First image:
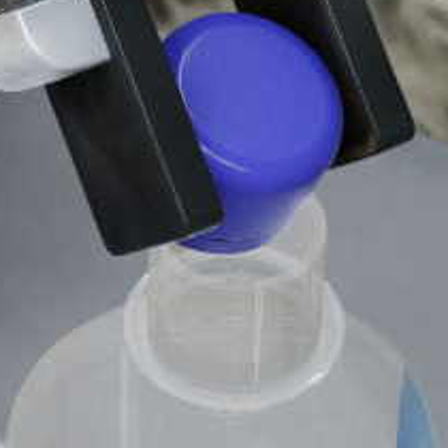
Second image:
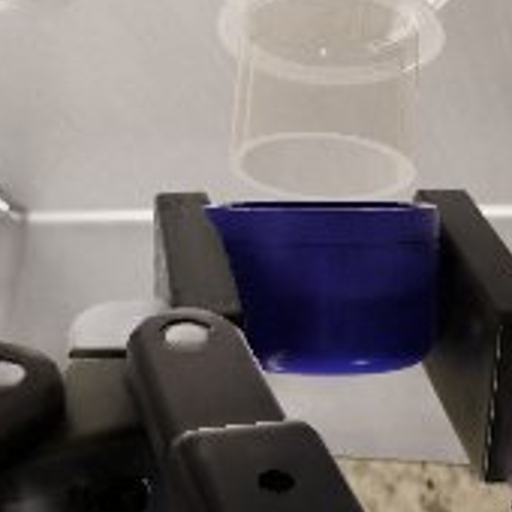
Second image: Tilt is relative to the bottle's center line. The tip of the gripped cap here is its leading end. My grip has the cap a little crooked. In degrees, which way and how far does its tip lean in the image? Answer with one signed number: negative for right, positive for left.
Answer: 4°
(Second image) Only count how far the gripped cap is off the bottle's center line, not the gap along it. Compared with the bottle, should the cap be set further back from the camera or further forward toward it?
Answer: Further back
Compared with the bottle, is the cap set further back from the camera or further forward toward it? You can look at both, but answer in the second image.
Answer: Further forward
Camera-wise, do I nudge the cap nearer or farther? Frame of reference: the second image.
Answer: farther
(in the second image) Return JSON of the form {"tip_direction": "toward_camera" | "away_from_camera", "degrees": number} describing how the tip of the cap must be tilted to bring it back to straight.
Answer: {"tip_direction": "away_from_camera", "degrees": 22}
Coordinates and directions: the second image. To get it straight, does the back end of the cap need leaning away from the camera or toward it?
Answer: Toward the camera
